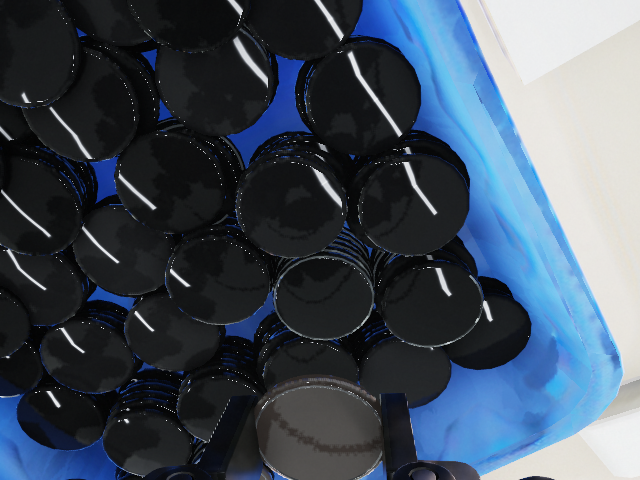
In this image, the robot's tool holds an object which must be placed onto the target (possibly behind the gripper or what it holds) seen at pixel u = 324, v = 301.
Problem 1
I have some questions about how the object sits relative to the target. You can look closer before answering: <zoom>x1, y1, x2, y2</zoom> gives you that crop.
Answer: <zoom>140, 150, 470, 480</zoom>
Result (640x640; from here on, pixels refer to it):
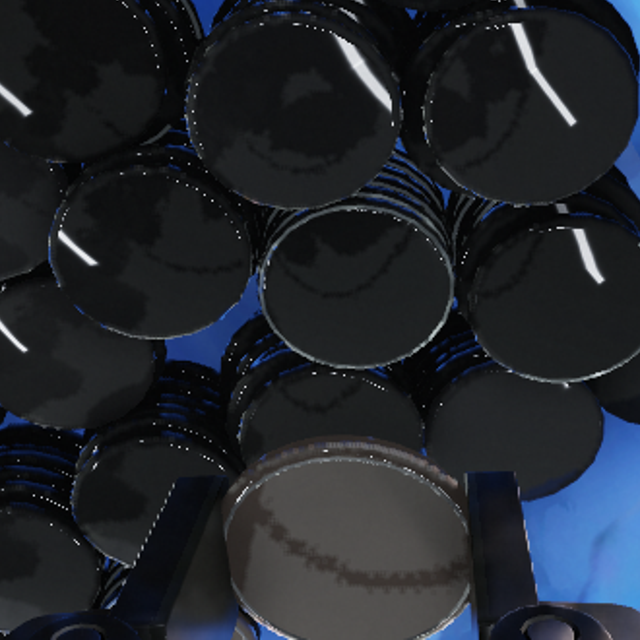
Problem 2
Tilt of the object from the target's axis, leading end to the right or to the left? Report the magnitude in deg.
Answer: Right, 4.2 deg
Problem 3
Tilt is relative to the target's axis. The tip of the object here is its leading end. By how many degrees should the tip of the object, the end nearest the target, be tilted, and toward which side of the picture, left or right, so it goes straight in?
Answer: 4.2° to the left
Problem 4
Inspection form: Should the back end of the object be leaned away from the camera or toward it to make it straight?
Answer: The back end should be leaned 1.7° away from the camera.
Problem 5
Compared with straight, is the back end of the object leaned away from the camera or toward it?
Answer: Toward the camera
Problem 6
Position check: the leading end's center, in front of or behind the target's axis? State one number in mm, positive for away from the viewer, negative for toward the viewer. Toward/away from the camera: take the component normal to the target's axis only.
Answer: -1
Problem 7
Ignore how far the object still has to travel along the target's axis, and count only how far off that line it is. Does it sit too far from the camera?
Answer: No.
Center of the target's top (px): (356, 294)
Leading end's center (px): (349, 540)
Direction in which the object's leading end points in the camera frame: [0.07, -0.44, 0.89]
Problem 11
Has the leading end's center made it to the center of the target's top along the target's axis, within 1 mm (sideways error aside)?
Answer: No
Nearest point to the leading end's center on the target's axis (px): (363, 547)
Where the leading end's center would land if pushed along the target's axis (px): (346, 288)
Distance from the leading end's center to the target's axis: 2 mm
